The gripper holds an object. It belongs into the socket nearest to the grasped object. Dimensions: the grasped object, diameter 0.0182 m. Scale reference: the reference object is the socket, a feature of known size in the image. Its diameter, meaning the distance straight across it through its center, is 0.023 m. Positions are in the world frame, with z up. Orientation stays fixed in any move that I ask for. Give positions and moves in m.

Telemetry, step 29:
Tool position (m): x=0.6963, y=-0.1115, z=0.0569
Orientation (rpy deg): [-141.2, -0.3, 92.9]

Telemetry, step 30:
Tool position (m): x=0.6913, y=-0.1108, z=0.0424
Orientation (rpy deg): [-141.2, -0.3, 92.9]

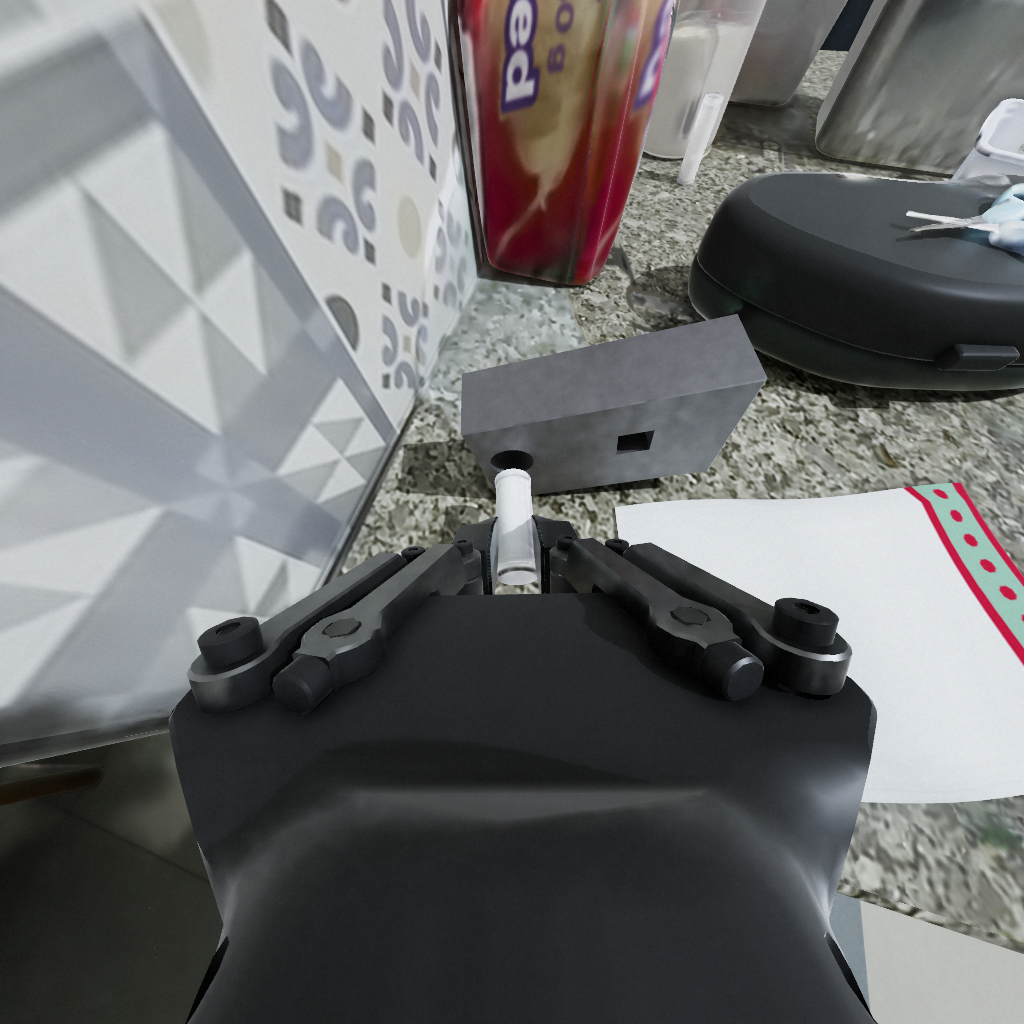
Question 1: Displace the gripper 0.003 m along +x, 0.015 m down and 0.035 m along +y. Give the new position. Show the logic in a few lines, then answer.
Now at x=0.6913, y=-0.1108, z=0.0424
Move by x=0.0030, y=0.0350, z=-0.0150
x: 0.6913 + 0.0030 = 0.6943
y: -0.1108 + 0.0350 = -0.0758
z: 0.0424 - 0.0150 = 0.0274
=> x=0.6943, y=-0.0758, z=0.0274
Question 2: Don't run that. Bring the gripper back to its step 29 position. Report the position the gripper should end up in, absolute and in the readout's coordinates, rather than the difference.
x=0.6963, y=-0.1115, z=0.0569
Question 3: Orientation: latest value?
[-141.2, -0.3, 92.9]
